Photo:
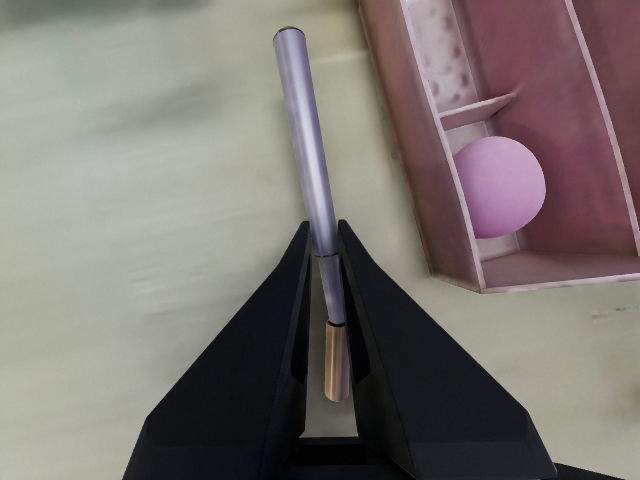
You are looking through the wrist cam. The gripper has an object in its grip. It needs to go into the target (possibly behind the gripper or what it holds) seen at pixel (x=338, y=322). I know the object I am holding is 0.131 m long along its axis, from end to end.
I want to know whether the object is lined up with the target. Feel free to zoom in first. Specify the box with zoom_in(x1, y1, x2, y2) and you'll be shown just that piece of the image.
zoom_in(290, 250, 390, 350)
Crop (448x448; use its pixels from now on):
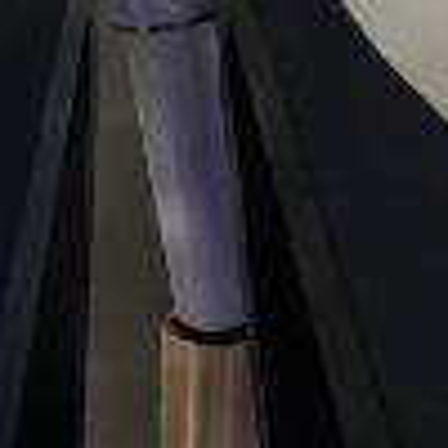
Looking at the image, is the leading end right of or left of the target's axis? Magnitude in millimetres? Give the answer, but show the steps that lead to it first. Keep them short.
Leading end at [217, 305], target at [216, 324]
Gap along the axis ≈ 2.9 mm
Pushed straight in, it lands at [217, 329]
Its miss has a component of 1.1 px right
Scale that way ≈ 8.25 px/mm
Offset = 1.1 / 8.25 = 0.1 mm
Final answer: right, 0.1 mm
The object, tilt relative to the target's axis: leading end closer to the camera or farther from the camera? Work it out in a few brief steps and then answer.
If it were straight, the object would be seen about 70° from end-on
It's seen about 57° from end-on
Its back end leans 70 - 57 = 13° closer to the camera, so its leading end points farther from the camera
Final answer: farther
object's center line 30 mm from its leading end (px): [175, 73]
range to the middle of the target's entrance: 12.2 cm
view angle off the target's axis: 69°
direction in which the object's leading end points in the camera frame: [0.18, 0.96, 0.20]
